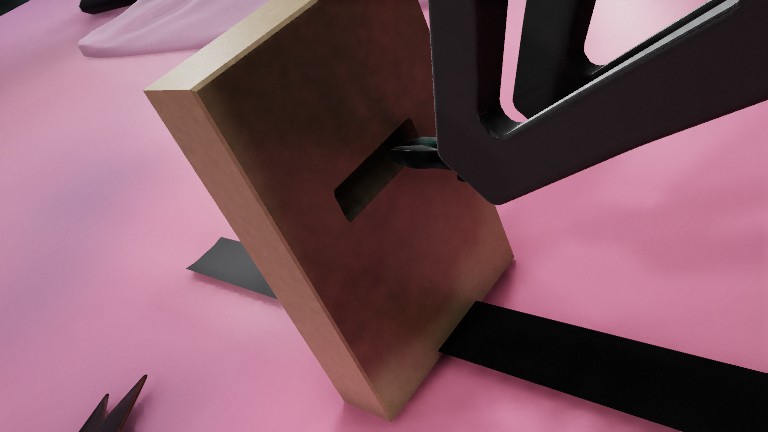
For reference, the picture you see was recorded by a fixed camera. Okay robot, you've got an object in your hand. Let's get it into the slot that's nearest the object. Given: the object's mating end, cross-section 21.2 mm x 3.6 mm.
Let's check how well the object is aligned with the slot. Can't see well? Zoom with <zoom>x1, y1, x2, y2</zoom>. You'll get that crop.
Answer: <zoom>300, 0, 520, 220</zoom>
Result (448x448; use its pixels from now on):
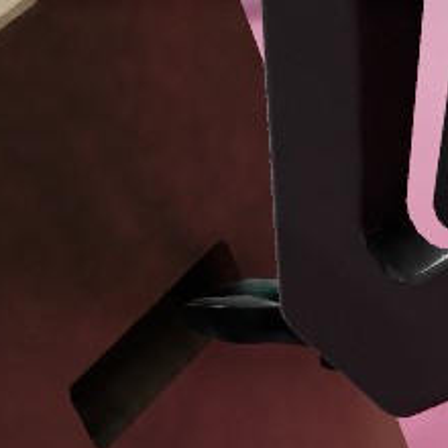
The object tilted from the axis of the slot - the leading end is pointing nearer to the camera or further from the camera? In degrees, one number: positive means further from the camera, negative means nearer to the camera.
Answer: 1
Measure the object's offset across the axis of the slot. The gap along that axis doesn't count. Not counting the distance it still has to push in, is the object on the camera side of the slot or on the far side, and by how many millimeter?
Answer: On the far side, 9 mm.
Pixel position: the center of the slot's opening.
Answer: (164, 342)
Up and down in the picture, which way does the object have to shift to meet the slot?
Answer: Down
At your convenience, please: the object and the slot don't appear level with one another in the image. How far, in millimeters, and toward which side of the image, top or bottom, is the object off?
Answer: Toward the top, 5 mm
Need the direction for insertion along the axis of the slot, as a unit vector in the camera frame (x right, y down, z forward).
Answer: [-0.72, -0.12, 0.69]
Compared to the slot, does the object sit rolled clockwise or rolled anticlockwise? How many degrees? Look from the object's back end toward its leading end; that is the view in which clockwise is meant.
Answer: Clockwise, 24 degrees
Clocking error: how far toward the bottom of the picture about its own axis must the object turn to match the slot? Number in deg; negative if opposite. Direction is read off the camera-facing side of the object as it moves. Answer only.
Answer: 24
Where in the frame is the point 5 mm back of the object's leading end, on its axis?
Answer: (268, 300)
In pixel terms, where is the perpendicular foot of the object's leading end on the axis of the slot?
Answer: (169, 342)
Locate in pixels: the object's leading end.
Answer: (231, 297)
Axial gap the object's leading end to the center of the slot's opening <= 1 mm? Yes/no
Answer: Yes
